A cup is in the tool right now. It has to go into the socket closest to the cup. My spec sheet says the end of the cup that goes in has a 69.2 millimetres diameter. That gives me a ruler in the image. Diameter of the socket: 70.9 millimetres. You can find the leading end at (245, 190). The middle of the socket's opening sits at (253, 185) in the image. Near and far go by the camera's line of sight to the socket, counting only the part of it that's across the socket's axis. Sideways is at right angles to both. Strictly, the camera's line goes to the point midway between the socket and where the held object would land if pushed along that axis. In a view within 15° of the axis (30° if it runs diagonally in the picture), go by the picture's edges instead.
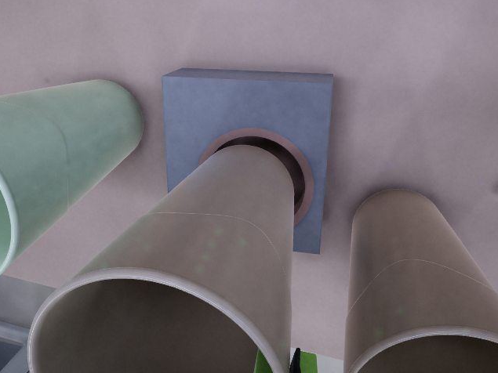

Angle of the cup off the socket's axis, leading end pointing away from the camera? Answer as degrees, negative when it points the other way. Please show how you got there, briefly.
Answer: Leading end at (245, 190)
50 mm back along its center line: (228, 225)
If it were straight, that would be at (228, 226)
The difference has a component of 0.7 px closer to the camera
At about 1.5 px/mm, that's 0.7 / 1.5 = 0.5 mm
Its tail end leans asin(0.5 / 50) = 1° that way, so its leading end points farther from the camera
Answer: 1
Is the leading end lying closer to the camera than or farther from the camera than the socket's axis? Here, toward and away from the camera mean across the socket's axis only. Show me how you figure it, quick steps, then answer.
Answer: Leading end at (245, 190), socket at (253, 185)
Gap along the axis ≈ 5.3 mm
Pushed straight in, it lands at (247, 186)
Its miss has a component of 4.4 px farther from the camera
Scale that way ≈ 1.29 px/mm
Offset = 4.4 / 1.29 = 3.4 mm
Answer: farther
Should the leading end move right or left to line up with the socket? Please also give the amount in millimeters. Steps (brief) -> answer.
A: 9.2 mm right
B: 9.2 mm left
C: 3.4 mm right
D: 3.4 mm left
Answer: Leading end at (245, 190), socket at (253, 185)
Gap along the axis ≈ 5.3 mm
Pushed straight in, it lands at (247, 186)
Its miss has a component of 4.9 px left
Scale that way ≈ 1.44 px/mm
Offset = 4.9 / 1.44 = 3.4 mm
Answer: C
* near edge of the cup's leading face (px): (264, 149)
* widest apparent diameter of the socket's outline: 102 px
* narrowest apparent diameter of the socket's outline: 92 px
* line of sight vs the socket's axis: 26°
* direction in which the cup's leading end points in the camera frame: [0.19, -0.31, 0.93]
